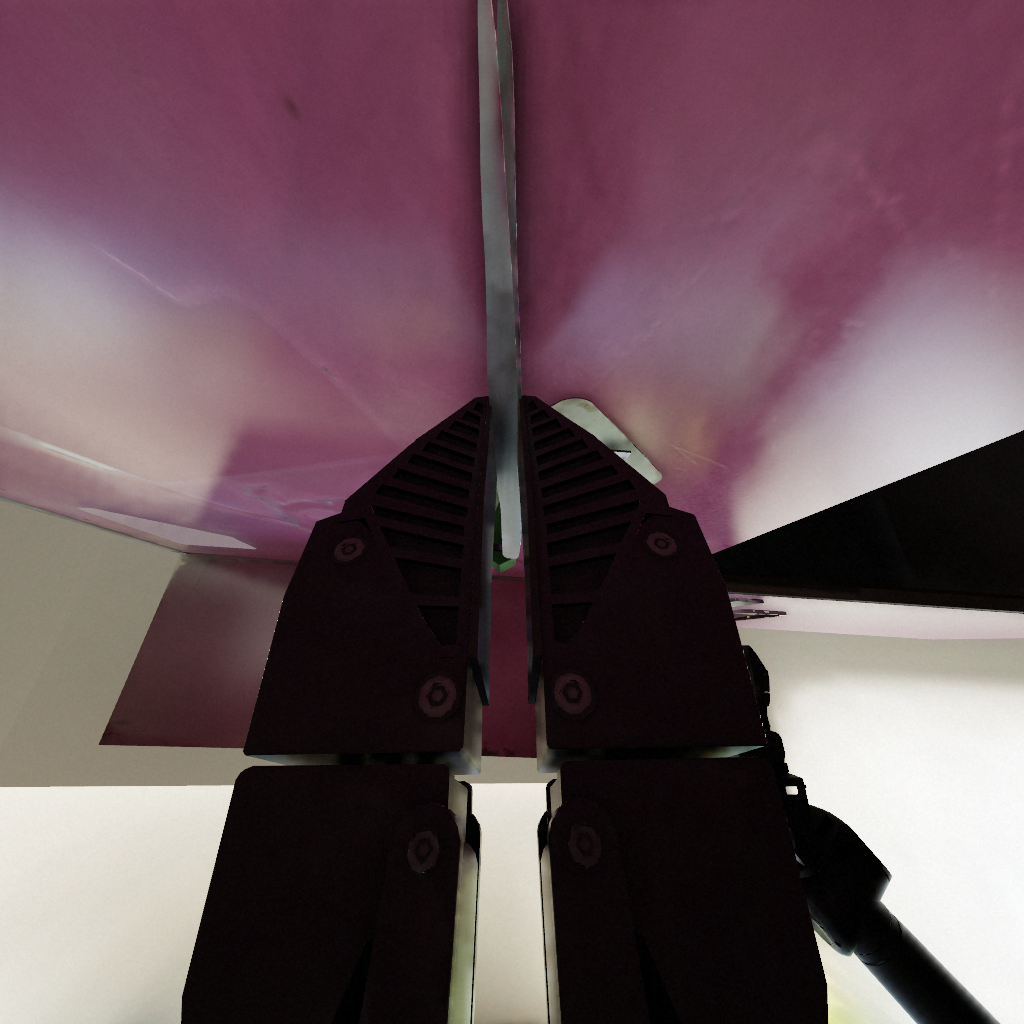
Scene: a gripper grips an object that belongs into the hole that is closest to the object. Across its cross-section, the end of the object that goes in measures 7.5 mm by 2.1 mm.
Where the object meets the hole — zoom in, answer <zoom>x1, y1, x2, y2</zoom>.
<zoom>460, 510, 560, 610</zoom>
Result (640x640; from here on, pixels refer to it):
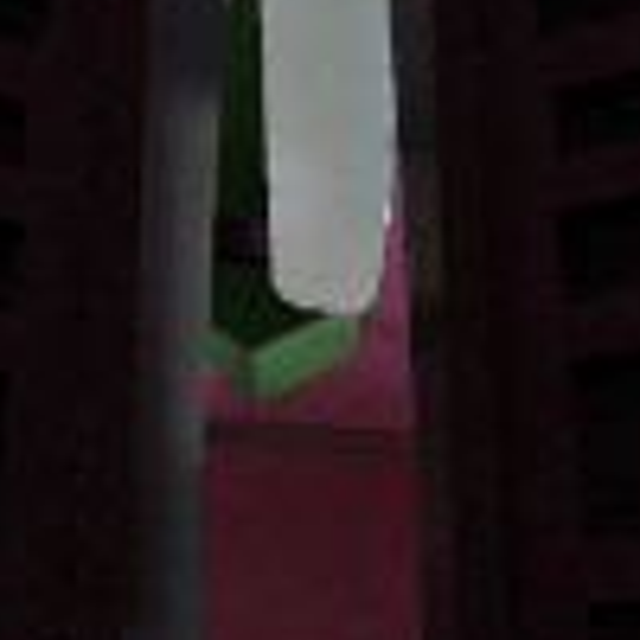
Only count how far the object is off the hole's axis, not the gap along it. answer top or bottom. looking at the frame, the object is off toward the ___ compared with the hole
bottom
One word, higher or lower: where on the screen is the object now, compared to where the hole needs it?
lower
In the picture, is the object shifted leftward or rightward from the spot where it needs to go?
It's shifted rightward.
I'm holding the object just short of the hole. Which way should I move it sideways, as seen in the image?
Left.
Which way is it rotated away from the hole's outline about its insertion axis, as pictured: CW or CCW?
CW
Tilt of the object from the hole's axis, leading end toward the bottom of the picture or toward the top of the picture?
Down
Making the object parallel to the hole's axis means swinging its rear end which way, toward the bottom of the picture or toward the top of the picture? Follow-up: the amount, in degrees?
Down, 15 degrees
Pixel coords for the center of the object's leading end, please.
(326, 298)
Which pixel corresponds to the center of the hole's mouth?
(258, 240)
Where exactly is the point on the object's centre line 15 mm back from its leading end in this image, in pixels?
(324, 180)
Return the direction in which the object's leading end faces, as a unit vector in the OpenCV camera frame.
[0.01, 0.60, 0.80]
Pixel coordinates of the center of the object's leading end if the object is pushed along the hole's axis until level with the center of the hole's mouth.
(328, 331)
